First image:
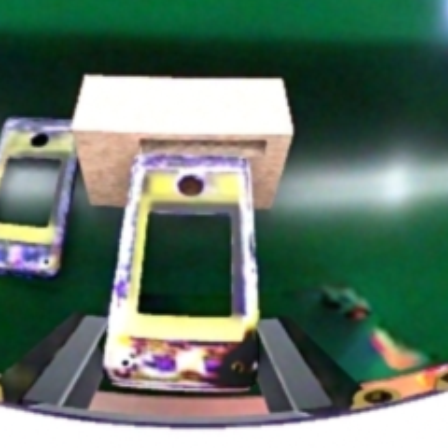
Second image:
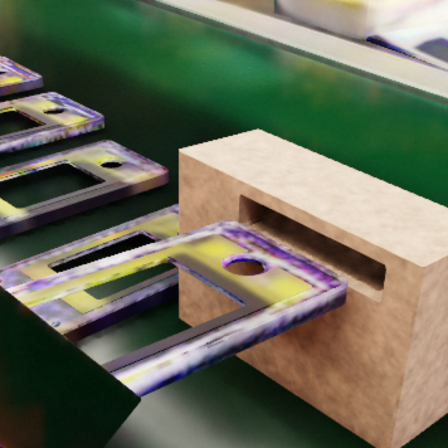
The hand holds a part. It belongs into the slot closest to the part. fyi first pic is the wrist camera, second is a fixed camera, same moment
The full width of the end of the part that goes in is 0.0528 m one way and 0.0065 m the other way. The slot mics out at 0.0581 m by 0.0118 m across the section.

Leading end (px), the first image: [191, 158]
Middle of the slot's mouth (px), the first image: [202, 148]
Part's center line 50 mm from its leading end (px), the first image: [187, 255]
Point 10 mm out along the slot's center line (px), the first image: [202, 165]
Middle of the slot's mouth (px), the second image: [306, 245]
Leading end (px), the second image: [289, 257]
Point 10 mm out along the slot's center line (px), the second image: [282, 255]
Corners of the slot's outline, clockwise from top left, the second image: [239, 193], [387, 265], [380, 303], [238, 228]
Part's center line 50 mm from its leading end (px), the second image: [149, 309]
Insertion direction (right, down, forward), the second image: [0.70, -0.35, 0.63]
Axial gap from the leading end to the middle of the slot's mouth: 1.6 mm
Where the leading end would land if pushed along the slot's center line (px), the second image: [293, 255]
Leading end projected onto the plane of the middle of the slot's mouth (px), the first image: [191, 155]
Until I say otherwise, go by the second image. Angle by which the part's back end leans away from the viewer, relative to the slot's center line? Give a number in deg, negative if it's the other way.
1
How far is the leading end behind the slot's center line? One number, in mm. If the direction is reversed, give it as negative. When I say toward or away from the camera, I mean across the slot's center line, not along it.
7.1
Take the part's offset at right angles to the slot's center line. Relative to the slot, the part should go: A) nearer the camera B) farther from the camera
A
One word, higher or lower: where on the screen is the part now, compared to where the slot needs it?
lower
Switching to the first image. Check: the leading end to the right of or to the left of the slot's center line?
Left
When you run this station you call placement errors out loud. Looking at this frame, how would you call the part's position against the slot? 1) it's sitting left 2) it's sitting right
1
